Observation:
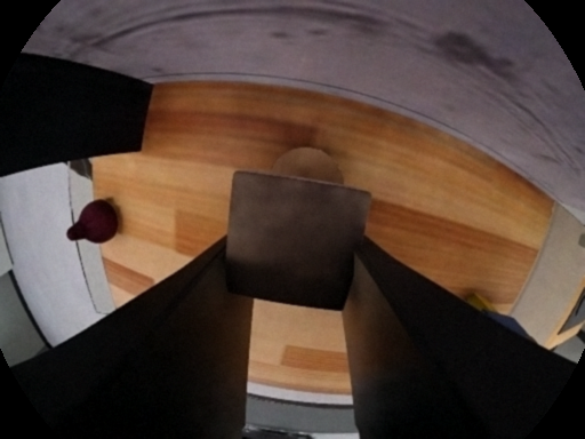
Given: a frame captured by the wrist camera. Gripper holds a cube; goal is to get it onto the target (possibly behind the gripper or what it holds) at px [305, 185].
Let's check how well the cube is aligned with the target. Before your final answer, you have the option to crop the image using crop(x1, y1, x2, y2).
crop(200, 110, 450, 360)
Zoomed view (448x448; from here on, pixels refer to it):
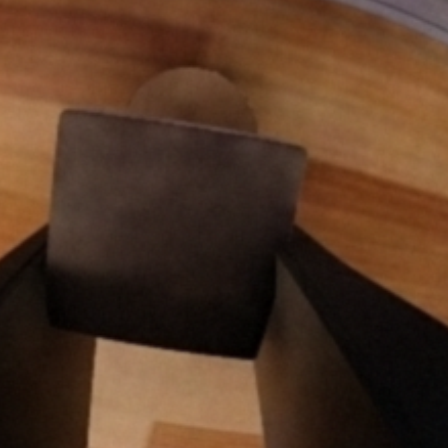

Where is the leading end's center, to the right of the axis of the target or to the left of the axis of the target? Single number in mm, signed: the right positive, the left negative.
-2

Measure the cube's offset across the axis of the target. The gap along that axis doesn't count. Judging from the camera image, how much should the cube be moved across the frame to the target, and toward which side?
2 mm toward the right

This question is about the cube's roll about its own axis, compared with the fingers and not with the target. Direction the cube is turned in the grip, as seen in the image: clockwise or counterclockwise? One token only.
clockwise

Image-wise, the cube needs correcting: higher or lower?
Higher

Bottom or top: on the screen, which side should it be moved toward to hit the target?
top

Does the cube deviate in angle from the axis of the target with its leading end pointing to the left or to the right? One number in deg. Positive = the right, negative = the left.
-1

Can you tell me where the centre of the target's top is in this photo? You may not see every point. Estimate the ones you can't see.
[189, 136]

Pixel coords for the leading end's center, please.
[169, 217]

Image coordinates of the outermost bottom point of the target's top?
[188, 202]

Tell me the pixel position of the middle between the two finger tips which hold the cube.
[161, 207]

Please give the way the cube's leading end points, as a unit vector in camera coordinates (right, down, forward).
[0.05, -0.23, 0.97]

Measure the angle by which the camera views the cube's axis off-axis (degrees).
16

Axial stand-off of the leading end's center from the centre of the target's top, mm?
Can't tell exactly when looking along the axis: about 18 to 29 mm. A side view would help.

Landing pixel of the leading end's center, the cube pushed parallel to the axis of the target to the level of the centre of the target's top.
[177, 173]

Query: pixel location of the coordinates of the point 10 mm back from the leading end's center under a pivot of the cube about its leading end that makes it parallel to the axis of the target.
[164, 246]

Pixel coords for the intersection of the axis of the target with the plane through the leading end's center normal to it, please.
[186, 165]
